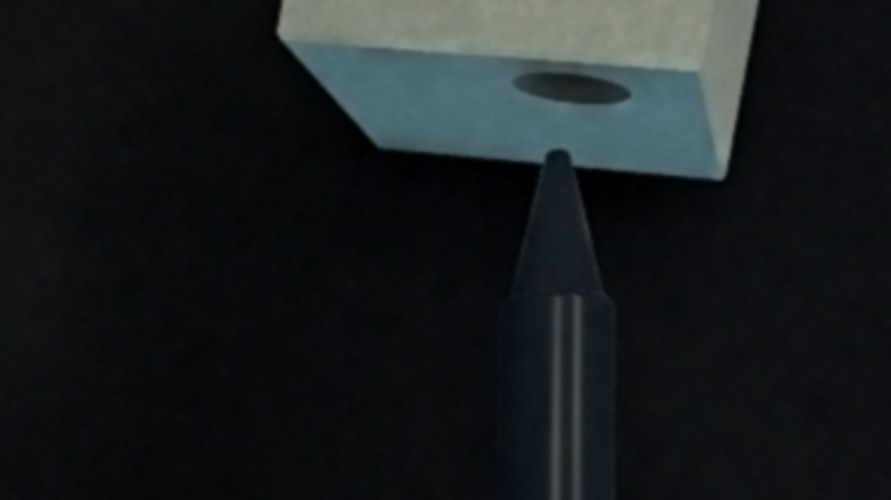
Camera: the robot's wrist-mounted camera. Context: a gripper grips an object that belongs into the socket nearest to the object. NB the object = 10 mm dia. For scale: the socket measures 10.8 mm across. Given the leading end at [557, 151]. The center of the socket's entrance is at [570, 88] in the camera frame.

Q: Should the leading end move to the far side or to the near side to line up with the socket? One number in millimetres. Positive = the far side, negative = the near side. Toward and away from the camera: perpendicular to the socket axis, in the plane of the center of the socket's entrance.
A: 6
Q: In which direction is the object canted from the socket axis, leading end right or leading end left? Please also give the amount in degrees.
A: 9° left
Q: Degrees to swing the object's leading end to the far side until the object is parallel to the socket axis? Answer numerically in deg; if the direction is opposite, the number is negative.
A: -8
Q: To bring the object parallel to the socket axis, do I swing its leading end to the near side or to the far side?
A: near side
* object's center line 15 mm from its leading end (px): [556, 314]
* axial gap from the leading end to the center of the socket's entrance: 7 mm
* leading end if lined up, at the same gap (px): [556, 166]
